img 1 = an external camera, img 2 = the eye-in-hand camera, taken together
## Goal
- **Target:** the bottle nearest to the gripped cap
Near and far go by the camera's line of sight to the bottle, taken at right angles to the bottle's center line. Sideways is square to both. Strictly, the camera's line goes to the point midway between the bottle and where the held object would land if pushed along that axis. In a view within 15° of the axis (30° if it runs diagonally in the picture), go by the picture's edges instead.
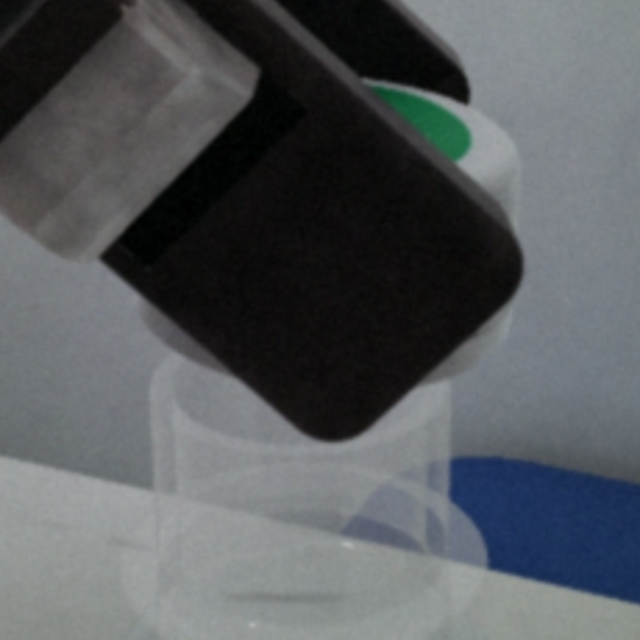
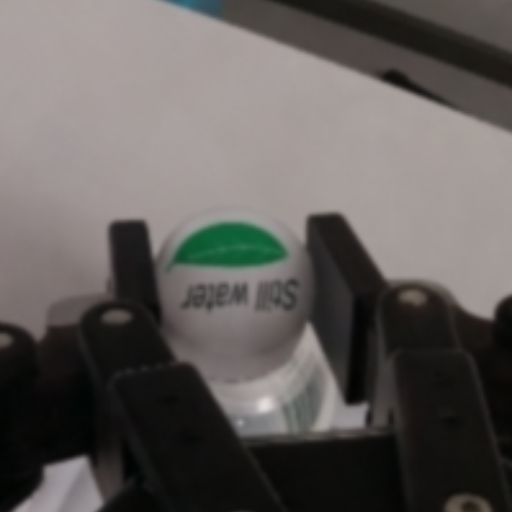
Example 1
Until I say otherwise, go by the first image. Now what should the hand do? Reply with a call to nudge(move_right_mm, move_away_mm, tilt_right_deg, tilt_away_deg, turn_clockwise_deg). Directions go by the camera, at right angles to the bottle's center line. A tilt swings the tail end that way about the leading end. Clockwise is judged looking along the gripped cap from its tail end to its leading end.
nudge(-2.0, -6.2, -5, 1, 0)
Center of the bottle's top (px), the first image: [299, 380]
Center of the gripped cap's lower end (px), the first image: [321, 304]
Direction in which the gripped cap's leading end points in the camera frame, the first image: [-0.06, 0.93, 0.35]
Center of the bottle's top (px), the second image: [255, 322]
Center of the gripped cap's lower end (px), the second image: [226, 308]
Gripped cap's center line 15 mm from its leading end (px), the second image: [235, 279]
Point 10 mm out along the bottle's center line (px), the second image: [261, 308]
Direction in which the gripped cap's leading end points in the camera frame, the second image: [0.06, 0.48, 0.88]
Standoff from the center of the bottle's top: 4 mm
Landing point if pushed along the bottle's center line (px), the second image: [225, 314]
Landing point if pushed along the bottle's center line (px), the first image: [322, 348]
